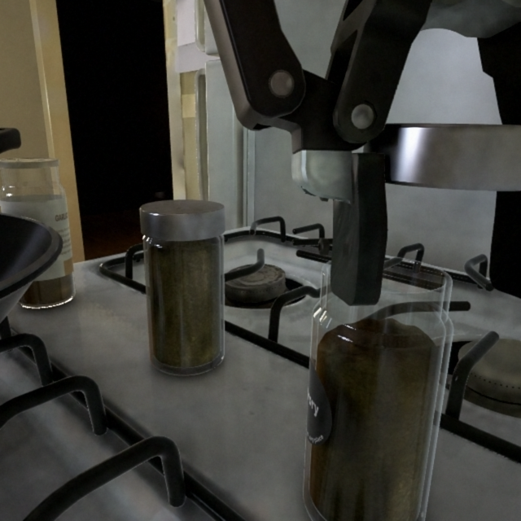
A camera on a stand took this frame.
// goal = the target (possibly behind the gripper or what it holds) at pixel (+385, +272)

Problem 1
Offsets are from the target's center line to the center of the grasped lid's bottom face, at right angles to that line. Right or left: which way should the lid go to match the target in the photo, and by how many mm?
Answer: Left, 13.9 mm

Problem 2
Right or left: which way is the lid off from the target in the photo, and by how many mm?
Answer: Right, 13.9 mm

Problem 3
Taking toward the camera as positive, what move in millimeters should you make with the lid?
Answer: -8.5 mm

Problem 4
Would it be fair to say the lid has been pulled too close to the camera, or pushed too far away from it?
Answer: pulled

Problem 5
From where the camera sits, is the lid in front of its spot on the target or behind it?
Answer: in front
